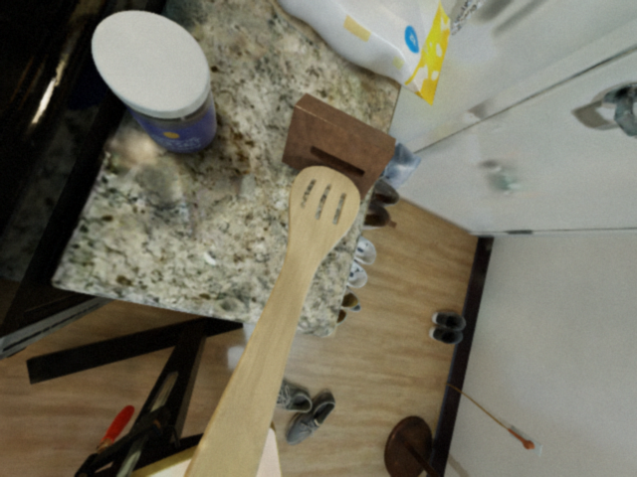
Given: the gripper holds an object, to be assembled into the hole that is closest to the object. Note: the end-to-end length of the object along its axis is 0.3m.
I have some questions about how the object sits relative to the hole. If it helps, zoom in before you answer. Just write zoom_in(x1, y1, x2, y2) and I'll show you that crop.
zoom_in(220, 130, 490, 400)
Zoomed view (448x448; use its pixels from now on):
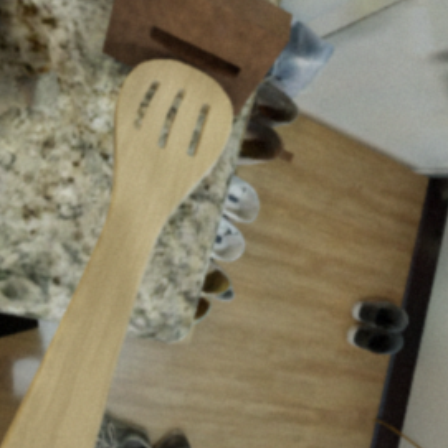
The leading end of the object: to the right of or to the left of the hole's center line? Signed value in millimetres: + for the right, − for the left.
2.8
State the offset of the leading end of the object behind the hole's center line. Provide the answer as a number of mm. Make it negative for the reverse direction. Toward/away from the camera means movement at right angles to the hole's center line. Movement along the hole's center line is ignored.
5.5
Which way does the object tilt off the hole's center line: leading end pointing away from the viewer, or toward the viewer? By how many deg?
4 degrees away
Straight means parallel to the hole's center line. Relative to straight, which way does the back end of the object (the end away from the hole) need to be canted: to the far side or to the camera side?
Far side
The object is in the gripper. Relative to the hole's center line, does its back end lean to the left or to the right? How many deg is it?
1 degree right
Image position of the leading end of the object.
[192, 71]
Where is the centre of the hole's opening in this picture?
[194, 54]
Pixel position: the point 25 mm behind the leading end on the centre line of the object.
[183, 94]
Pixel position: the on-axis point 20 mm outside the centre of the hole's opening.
[185, 73]
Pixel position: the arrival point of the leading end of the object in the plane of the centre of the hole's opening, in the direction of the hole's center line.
[195, 64]
